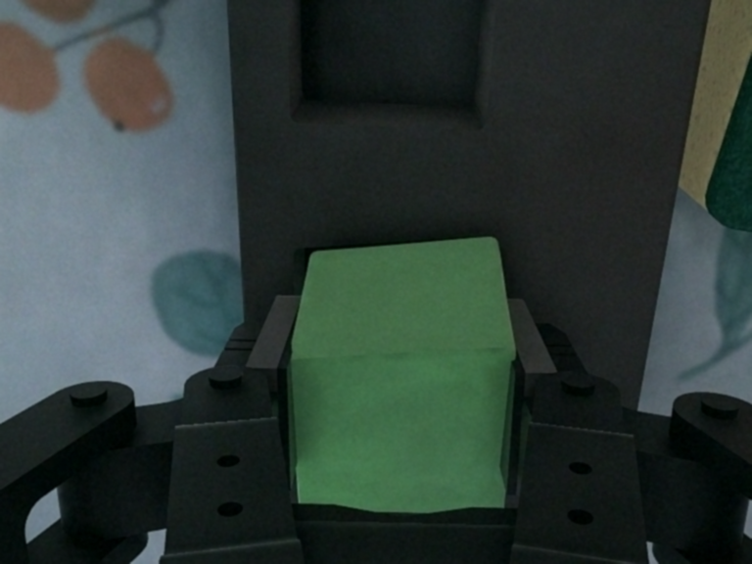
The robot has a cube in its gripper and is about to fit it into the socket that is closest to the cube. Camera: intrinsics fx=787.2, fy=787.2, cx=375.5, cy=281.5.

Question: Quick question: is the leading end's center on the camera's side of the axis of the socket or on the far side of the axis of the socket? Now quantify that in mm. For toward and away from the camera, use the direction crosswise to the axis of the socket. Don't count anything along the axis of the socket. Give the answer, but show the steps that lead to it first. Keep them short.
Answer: Leading end at (402, 315), socket at (383, 319)
Gap along the axis ≈ 3.1 mm
Pushed straight in, it lands at (402, 308)
Its miss has a component of 10.3 px towards the camera
Scale that way ≈ 4.16 px/mm
Offset = 10.3 / 4.16 = 2.5 mm
So: camera's side, 2.5 mm

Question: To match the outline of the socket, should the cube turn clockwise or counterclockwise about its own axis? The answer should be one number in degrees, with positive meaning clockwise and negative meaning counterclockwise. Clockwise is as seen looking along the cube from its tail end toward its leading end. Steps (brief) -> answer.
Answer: Across its leading end, its midline runs from (313, 314) to (491, 315)
Matched to the socket, that would run from (313, 312) to (491, 317)
So it's rolled about 1° counterclockwise
So: 1

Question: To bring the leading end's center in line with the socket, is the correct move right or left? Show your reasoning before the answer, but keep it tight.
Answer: Leading end at (402, 315), socket at (383, 319)
Gap along the axis ≈ 3.1 mm
Pushed straight in, it lands at (402, 308)
Its miss has a component of 18.7 px right
Scale that way ≈ 4.63 px/mm
Offset = 18.7 / 4.63 = 4.0 mm
So: left

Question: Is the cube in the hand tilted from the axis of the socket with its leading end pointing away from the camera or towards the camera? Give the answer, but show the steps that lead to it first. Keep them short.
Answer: If it were straight, the cube would be seen about 26° from end-on
It's seen about 32° from end-on
Its tail end leans 32 - 26 = 6° away from the camera, so its leading end points towards the camera
So: towards

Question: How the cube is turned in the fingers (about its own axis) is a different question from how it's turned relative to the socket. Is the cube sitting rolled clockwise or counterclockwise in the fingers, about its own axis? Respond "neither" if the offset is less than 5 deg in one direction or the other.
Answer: neither

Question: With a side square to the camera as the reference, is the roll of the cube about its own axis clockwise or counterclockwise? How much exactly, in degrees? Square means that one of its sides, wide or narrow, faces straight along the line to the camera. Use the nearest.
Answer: clockwise, 1 deg

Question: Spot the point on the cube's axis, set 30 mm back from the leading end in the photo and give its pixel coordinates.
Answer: (403, 403)

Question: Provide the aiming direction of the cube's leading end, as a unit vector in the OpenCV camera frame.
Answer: [0.02, -0.49, 0.87]

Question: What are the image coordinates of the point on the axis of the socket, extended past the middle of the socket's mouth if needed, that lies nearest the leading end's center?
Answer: (383, 325)

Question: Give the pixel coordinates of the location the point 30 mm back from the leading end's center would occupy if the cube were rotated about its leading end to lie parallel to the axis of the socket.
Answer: (405, 389)
